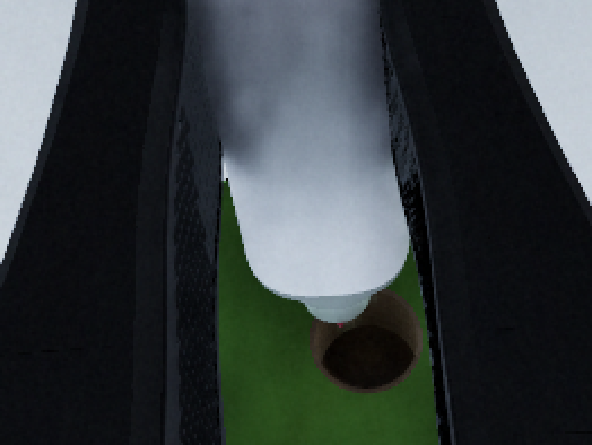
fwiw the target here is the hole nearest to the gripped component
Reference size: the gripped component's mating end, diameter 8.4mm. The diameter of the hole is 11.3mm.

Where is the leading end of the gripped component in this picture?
(341, 324)
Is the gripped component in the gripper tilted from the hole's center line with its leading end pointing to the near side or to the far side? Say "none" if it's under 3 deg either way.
Near side
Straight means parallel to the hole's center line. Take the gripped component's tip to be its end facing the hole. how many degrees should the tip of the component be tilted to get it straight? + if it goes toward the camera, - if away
-7°
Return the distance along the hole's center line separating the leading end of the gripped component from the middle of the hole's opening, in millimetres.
2 mm
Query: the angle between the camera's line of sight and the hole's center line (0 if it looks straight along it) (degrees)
18 deg
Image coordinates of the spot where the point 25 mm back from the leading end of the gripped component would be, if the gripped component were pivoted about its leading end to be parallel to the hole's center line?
(330, 243)
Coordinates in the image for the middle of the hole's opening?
(366, 338)
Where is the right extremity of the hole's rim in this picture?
(417, 333)
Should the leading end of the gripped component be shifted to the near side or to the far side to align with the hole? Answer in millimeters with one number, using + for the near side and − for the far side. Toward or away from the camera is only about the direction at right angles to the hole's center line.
1
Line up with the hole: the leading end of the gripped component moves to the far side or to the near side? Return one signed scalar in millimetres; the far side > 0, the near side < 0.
-1
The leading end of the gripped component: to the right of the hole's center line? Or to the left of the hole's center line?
Left
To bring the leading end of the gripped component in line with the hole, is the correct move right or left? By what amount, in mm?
Right, 3 mm
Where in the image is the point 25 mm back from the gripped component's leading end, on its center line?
(325, 214)
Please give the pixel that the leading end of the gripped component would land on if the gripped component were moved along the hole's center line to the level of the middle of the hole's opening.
(341, 328)
